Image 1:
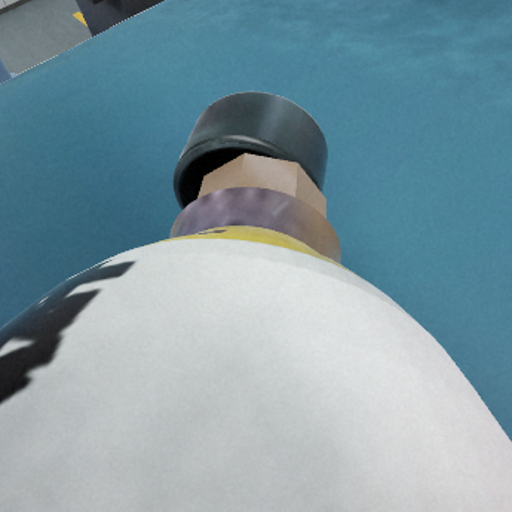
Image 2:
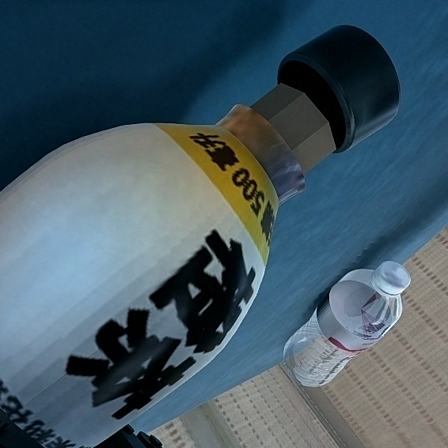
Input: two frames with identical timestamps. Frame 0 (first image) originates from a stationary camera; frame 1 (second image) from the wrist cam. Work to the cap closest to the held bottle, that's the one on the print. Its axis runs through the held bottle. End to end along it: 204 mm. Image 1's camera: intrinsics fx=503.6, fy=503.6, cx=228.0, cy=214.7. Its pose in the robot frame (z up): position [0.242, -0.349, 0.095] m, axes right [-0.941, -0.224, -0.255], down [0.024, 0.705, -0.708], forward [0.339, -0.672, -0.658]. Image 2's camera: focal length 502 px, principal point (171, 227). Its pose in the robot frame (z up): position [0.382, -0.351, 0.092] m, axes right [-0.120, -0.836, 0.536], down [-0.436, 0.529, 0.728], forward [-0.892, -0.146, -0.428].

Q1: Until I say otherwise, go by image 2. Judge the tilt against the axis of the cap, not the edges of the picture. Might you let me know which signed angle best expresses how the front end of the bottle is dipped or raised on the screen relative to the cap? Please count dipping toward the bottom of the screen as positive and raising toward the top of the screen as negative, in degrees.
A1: -6°
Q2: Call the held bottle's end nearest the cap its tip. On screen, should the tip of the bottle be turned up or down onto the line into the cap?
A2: down
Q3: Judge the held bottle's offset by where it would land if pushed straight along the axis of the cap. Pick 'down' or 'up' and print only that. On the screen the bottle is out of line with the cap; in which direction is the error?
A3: down
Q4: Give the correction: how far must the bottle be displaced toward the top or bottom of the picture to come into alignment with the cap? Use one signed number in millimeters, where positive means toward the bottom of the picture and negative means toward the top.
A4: -2.3 mm
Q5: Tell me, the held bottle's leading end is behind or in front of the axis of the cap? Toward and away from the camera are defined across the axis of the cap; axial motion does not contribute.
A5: Behind
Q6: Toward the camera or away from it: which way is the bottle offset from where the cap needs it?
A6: Away
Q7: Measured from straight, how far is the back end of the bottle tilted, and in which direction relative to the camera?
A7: 4°, away from the camera
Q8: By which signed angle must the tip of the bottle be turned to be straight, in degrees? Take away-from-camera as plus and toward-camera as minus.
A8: +4°
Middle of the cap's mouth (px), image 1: (243, 201)
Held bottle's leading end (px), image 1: (260, 206)
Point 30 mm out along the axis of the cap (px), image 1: (204, 333)
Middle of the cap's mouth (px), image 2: (310, 107)
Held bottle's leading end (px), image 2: (303, 121)
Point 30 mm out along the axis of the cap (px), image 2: (217, 165)
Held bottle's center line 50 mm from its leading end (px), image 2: (158, 234)
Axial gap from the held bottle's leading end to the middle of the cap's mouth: 2.0 mm
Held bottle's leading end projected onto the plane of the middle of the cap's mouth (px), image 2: (309, 117)
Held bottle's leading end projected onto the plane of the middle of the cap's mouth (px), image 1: (262, 199)
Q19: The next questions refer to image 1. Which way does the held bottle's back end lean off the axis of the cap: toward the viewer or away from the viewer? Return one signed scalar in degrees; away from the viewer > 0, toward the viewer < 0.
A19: -6
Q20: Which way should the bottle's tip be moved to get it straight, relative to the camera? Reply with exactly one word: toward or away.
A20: toward
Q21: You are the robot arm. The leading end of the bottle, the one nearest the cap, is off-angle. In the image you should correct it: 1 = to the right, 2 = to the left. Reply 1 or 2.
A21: 1
